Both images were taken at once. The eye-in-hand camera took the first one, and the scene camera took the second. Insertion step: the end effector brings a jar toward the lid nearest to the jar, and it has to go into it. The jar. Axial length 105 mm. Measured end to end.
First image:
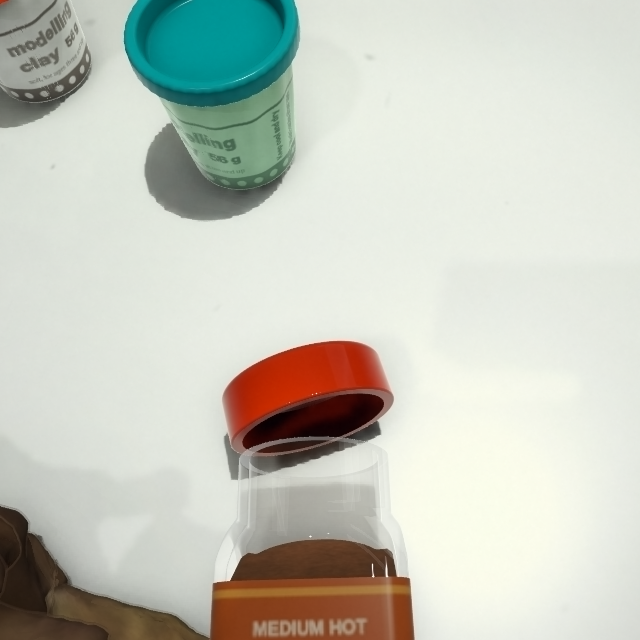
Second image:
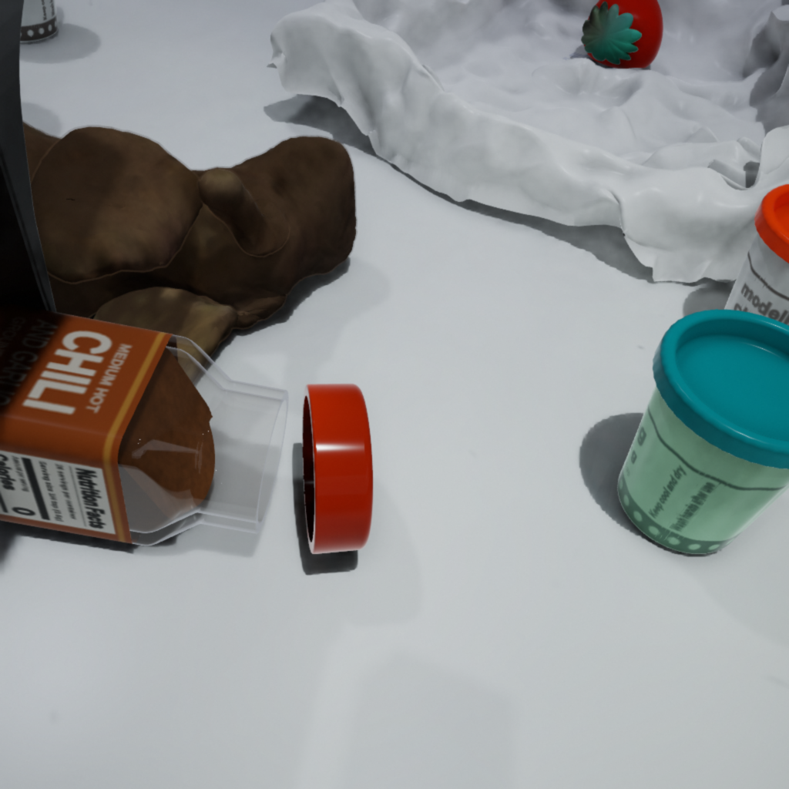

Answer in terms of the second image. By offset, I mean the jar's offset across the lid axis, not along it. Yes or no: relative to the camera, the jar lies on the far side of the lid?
Yes

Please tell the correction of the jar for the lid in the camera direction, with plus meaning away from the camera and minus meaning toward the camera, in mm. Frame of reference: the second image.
-1 mm

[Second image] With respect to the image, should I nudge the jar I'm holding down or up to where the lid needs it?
down

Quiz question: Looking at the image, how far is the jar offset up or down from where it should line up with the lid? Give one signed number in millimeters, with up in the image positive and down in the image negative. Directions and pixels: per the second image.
+2 mm

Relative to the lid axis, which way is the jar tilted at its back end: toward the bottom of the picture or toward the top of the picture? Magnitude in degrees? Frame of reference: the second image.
Up, 13°

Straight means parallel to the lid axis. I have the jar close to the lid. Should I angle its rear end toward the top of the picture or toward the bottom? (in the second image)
Bottom

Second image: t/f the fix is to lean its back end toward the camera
true

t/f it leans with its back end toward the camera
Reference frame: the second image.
false
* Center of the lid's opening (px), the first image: (313, 424)
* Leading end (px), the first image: (313, 459)
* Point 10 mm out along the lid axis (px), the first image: (324, 460)
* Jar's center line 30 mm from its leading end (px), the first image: (315, 585)
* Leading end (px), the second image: (273, 461)
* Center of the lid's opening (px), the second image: (308, 468)
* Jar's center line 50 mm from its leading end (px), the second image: (81, 426)
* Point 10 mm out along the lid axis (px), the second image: (269, 470)
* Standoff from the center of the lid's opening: 9 mm
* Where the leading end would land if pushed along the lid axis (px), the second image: (308, 459)
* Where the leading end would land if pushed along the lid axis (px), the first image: (304, 426)

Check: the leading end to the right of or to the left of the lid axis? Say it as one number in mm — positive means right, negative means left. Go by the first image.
-2

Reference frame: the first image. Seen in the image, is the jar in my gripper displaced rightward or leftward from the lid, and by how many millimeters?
Leftward, 2 mm
